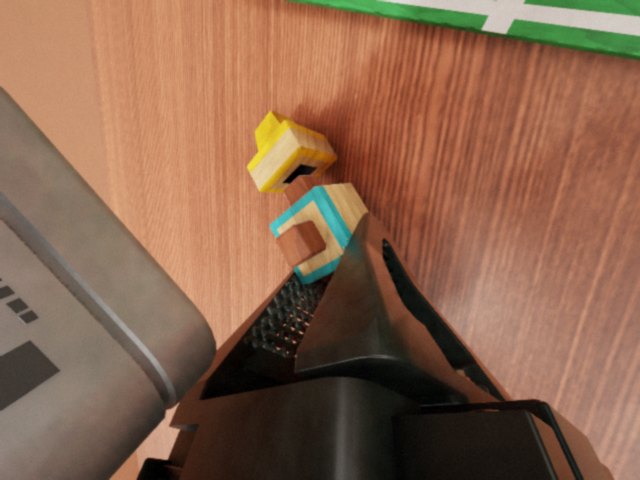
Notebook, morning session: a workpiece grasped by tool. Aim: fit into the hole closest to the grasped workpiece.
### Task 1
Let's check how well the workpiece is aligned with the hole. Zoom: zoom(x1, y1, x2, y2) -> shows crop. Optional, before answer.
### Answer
zoom(210, 130, 370, 290)
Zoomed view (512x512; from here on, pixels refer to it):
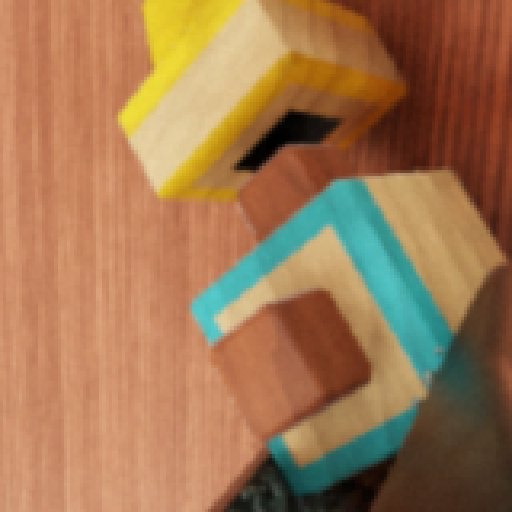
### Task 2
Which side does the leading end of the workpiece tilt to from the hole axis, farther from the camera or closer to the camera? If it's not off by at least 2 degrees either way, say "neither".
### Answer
Closer
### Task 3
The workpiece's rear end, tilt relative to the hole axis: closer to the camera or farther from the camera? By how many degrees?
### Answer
6.4 degrees farther
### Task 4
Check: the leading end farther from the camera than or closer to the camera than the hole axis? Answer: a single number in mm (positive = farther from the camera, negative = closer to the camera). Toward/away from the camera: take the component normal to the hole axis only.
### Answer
-7.1
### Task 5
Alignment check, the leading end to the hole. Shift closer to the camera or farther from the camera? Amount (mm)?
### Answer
7.1 mm farther
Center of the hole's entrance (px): (289, 144)
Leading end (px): (283, 166)
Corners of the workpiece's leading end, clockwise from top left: (224, 196), (285, 139), (340, 137), (281, 189)
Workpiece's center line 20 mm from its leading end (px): (352, 285)
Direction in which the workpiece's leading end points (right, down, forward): [-0.50, -0.86, 0.07]
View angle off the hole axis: 64.6 degrees
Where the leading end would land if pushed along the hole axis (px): (265, 133)
